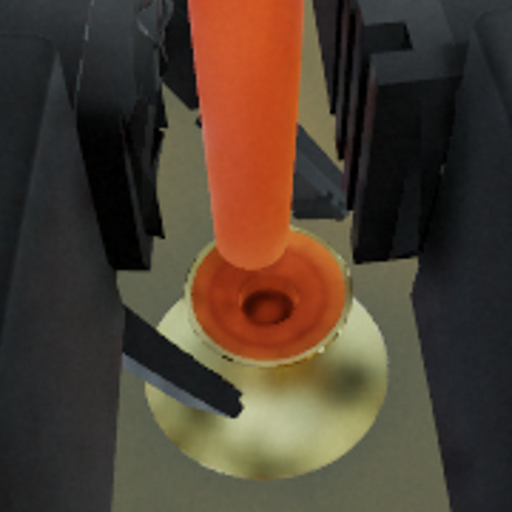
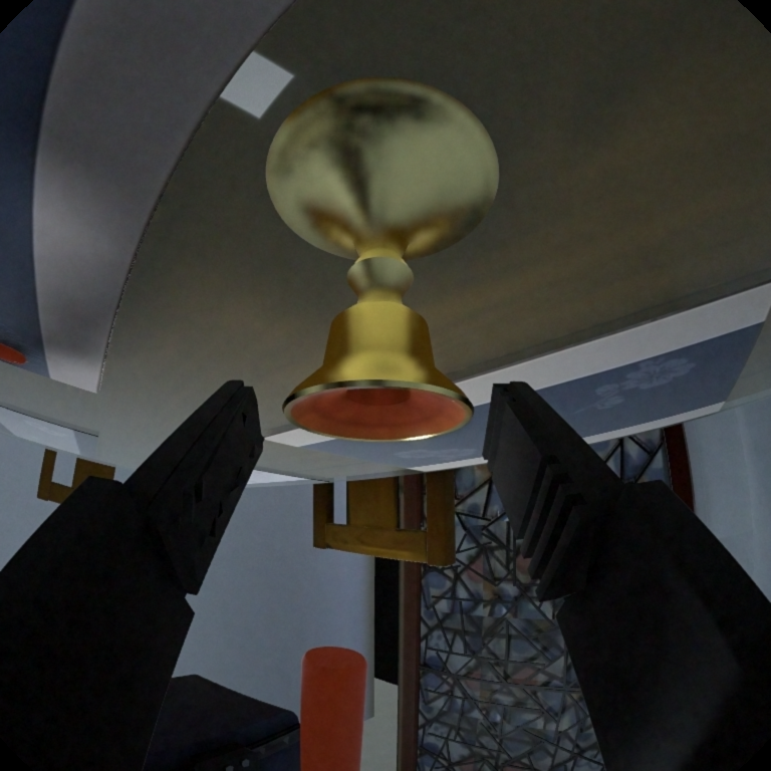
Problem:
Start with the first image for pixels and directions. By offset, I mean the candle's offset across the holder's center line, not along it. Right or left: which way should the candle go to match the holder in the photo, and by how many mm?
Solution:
Right, 2.9 mm
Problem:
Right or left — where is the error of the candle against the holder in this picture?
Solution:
Left
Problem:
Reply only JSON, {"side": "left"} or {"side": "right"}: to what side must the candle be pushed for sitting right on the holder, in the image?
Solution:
{"side": "right"}
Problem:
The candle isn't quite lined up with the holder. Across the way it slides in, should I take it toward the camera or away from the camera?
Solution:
away
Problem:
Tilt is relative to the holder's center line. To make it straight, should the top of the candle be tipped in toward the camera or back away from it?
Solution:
It should be tipped 3.7 degrees back away from the camera.
